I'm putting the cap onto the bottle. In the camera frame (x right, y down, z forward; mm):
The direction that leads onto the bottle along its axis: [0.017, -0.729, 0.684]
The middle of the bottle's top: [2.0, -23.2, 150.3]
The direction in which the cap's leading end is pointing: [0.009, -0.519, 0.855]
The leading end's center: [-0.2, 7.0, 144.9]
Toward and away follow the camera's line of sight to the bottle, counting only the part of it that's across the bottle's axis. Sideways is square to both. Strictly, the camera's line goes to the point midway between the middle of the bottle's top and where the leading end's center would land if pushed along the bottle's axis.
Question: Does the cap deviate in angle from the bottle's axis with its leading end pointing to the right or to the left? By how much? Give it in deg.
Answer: Left, 0.3 deg

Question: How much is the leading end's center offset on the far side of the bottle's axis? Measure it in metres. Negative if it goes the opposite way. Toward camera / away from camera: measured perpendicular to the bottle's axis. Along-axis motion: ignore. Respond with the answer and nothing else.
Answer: 0.017

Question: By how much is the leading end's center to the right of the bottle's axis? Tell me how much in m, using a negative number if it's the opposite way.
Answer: -0.002

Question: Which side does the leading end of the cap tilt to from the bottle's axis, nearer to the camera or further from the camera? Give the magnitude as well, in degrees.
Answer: Further, 15.6 deg
